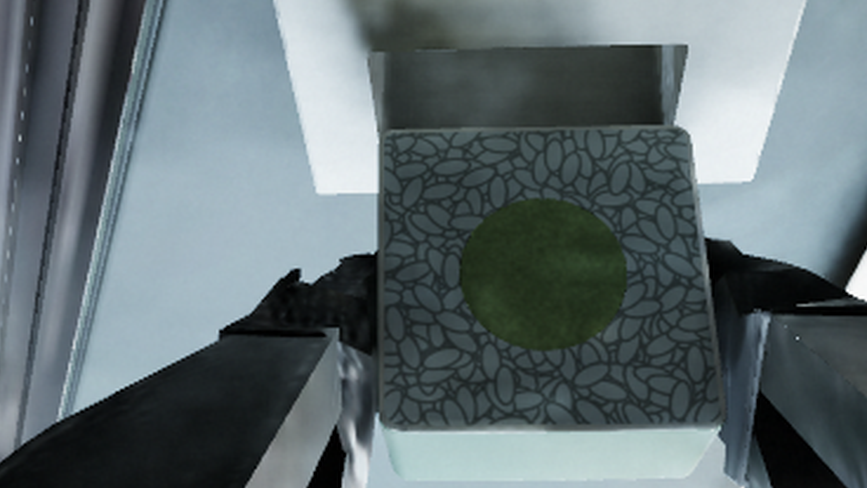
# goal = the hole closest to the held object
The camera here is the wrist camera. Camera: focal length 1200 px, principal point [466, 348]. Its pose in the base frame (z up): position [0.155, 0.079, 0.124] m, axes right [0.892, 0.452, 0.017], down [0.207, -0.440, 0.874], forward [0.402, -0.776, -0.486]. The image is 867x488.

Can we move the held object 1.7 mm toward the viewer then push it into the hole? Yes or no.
No. Swing the held object's back end 9 deg toward the viewer, pivoting on its leading end. Then make that move, and push it straight in.
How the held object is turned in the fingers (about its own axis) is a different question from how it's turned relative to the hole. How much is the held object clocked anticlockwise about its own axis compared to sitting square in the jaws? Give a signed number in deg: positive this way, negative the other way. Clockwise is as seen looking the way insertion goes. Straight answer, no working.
0
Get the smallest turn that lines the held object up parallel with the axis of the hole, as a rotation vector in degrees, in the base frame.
[-8, -4, 0]
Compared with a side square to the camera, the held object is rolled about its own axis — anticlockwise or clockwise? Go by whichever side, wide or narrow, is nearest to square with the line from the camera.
clockwise
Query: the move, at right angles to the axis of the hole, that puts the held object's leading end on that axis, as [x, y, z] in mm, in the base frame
[-1.1, 1.3, 0.0]
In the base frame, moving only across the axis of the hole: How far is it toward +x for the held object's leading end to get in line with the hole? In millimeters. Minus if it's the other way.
-1.1
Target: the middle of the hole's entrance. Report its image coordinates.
[525, 110]
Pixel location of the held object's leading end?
[531, 166]
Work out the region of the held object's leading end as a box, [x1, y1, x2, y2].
[378, 121, 690, 206]
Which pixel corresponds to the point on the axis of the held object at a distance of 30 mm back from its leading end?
[539, 396]
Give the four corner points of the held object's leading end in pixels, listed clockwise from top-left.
[378, 127], [690, 121], [665, 201], [390, 206]
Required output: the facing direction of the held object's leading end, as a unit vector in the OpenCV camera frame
[-0.01, -0.94, 0.34]
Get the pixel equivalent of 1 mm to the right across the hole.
7.9
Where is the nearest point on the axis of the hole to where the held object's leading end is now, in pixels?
[528, 158]
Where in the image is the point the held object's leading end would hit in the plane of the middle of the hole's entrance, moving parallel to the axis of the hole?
[528, 118]
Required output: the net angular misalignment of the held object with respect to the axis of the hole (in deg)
9 deg
